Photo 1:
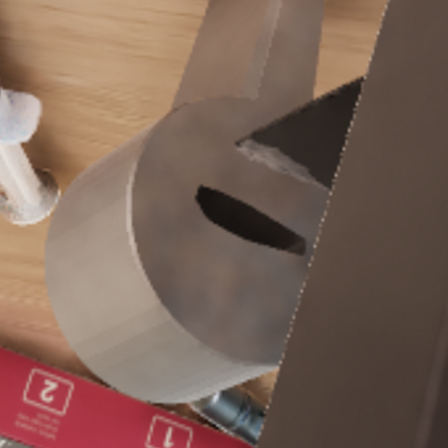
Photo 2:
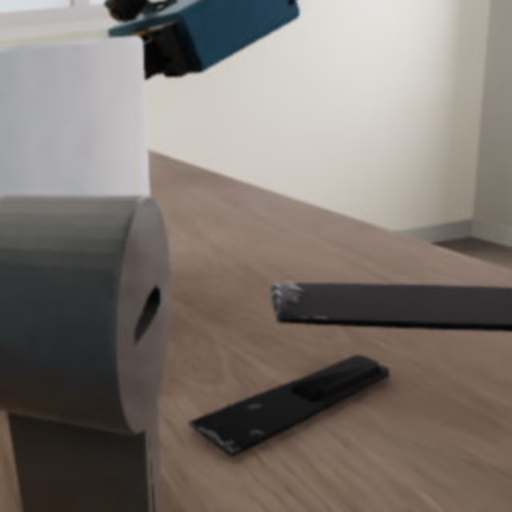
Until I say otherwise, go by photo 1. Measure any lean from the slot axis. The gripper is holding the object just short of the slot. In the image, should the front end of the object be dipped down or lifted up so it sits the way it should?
down
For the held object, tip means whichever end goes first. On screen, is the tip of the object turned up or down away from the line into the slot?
up
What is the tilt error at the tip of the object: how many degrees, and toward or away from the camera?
3° away from the camera
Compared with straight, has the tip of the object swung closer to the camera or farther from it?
farther
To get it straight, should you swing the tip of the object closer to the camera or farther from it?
closer
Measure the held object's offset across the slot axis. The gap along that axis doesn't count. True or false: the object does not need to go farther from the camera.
False
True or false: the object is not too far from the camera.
True
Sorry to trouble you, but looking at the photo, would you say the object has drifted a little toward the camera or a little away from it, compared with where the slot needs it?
toward
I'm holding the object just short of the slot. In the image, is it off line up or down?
up
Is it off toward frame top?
Yes
